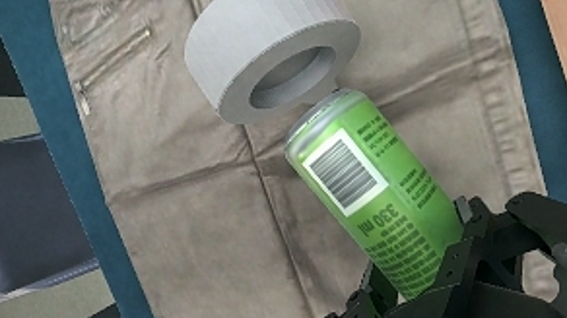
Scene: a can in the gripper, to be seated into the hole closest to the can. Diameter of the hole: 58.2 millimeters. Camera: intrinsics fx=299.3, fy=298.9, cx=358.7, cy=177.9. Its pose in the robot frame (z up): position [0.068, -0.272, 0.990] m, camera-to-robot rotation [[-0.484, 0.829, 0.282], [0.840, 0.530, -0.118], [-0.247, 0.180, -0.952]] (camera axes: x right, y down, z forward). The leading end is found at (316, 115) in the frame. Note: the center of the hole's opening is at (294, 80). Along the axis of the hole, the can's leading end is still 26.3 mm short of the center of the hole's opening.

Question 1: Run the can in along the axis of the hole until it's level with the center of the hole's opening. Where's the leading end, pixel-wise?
(291, 76)

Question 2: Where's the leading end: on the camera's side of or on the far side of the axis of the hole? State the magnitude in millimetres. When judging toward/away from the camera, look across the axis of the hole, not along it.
Hard to tell from this view: probably between 12.0 mm to the camera's side and 1.0 mm to the far side. A closer look or another angle would help.

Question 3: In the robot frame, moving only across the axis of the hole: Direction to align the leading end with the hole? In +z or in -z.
-z

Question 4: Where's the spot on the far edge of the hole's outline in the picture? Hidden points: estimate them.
(303, 93)

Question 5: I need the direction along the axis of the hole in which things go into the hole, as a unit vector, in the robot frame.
[-0.44, -0.90, 0.00]

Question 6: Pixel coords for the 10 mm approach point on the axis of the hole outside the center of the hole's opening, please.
(303, 94)

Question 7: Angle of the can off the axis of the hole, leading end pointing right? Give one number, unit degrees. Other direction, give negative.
-7

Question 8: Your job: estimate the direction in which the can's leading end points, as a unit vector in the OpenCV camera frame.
[-0.64, -0.77, -0.05]

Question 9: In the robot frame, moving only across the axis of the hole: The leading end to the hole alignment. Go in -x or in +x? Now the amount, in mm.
+x, 1.7 mm

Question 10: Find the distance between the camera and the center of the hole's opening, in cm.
18.9 cm

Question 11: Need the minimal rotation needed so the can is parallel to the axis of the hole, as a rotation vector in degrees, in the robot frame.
[4, -2, -6]
